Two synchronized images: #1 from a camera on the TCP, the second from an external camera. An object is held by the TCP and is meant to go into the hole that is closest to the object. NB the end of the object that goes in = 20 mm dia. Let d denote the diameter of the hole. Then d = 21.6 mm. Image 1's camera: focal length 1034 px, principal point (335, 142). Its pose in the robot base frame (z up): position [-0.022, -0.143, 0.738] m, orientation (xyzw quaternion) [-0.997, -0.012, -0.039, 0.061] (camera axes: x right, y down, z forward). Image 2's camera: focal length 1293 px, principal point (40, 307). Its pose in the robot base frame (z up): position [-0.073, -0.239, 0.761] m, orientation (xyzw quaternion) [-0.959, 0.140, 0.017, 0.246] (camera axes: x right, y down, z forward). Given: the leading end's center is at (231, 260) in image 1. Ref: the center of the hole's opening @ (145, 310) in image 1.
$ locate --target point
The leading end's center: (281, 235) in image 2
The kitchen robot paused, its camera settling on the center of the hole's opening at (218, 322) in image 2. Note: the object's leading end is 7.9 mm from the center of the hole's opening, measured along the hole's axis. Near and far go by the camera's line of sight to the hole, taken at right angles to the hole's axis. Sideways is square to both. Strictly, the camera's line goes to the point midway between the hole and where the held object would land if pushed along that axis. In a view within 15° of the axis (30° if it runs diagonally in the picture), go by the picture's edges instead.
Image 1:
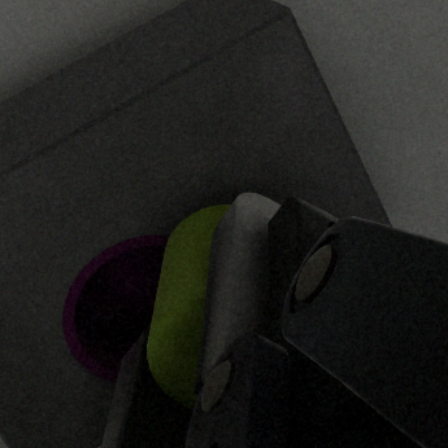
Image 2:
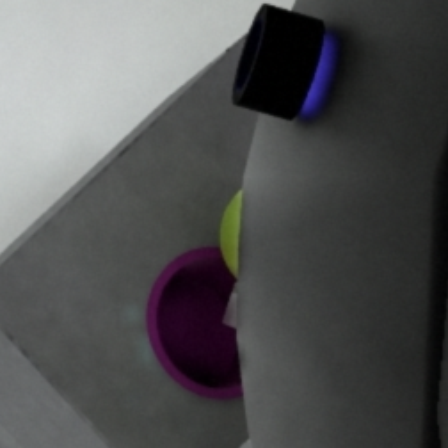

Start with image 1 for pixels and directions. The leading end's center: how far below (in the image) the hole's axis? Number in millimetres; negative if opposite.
-9.6
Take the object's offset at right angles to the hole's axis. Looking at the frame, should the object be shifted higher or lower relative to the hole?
Lower
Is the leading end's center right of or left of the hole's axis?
Right
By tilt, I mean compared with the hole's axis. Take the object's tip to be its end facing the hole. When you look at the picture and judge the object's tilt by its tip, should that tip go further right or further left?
The tip should go further left.
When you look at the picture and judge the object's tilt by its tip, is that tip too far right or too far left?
The tip is too far right.
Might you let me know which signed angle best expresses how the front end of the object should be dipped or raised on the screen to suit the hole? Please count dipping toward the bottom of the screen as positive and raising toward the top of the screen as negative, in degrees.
+9°
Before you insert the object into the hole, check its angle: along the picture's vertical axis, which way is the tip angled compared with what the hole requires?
Up
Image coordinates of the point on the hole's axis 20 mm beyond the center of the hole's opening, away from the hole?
(179, 370)
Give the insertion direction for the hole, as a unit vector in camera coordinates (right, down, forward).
[-0.39, -0.27, 0.88]
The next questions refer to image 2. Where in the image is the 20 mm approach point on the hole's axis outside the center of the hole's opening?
(280, 297)
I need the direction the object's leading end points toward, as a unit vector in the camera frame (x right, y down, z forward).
[-0.03, -0.08, 1.00]
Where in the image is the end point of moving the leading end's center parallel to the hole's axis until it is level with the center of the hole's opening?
(257, 247)
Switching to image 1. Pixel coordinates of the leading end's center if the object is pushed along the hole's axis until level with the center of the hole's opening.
(215, 241)
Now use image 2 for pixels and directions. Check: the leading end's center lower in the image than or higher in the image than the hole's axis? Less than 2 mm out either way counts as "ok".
Higher
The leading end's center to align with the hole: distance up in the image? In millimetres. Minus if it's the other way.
-8.6
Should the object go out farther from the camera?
No
